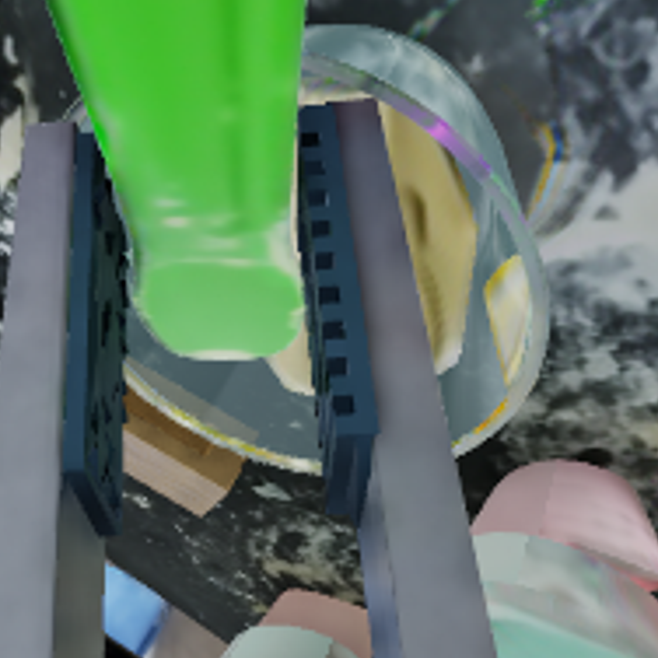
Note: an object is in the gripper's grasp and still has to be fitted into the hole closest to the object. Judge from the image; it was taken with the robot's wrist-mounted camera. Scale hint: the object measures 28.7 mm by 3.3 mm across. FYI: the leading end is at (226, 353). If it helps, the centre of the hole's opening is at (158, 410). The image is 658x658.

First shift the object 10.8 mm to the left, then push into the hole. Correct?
Not yet. Tilt the object's rear end 10° to the right and 2° toward the top of the picture, pivoting on its leading end. Twist it 30° clockwise, as seen from its rear end. Then make that move, and slide it straight in.

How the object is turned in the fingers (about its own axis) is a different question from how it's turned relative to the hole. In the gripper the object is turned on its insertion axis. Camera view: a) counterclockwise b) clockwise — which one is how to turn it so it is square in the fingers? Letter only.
a

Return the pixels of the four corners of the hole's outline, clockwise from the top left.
(110, 364), (222, 430), (206, 457), (93, 390)

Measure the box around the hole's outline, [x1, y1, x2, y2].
[93, 364, 222, 457]

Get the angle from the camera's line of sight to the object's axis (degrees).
14°

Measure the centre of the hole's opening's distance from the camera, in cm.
22.9 cm

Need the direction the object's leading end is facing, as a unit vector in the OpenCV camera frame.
[0.03, 0.27, 0.96]

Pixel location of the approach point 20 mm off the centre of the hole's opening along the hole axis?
(163, 392)

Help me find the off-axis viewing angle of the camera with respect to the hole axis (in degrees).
13°

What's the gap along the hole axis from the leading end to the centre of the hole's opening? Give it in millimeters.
Unclear when looking along the axis: probably 44 to 68 mm. A look from the side would help.

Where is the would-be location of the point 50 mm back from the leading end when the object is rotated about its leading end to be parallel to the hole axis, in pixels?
(272, 262)

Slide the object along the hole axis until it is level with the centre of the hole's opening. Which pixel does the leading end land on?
(200, 407)

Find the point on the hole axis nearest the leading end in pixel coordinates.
(174, 357)
